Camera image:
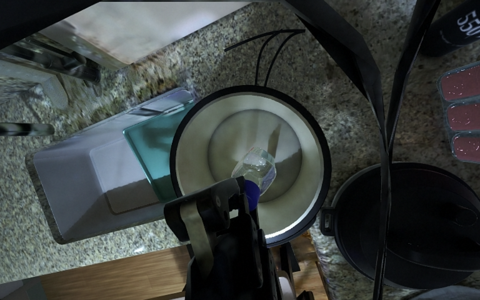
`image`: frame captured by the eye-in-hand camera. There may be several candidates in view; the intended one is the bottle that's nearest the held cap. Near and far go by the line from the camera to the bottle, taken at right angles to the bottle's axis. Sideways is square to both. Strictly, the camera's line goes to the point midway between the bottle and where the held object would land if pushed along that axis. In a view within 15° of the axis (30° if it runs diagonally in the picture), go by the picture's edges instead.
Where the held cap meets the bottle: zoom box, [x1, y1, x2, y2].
[200, 130, 300, 230]
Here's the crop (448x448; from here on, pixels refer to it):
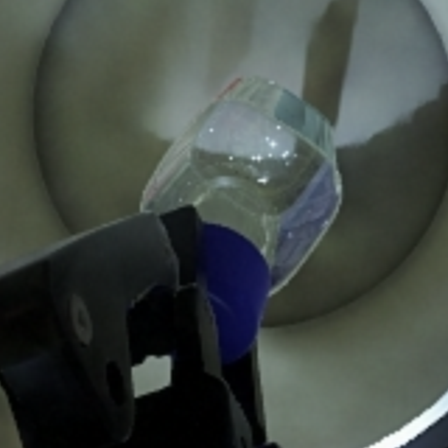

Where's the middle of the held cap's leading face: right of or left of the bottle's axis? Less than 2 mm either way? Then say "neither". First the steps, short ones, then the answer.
Leading end at (210, 270), bottle at (222, 240)
Gap along the axis ≈ 25.7 mm
Pushed straight on, it lands at (222, 241)
Its miss has a component of 0.8 px right
Scale that way ≈ 3.46 px/mm
Offset = 0.8 / 3.46 = 0.2 mm
Answer: neither

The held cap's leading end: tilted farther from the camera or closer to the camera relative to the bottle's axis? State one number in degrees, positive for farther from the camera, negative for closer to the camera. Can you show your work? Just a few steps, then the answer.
If it were straight, the held cap would be seen about 21° from end-on
It's seen about 43° from end-on
Its tail end leans 43 - 21 = 22° farther from the camera, so its leading end points closer to the camera
Answer: -22

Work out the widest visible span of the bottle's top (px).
88 px

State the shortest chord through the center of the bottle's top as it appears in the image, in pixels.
83 px

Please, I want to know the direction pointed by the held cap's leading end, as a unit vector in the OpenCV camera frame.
[0.27, -0.45, 0.85]
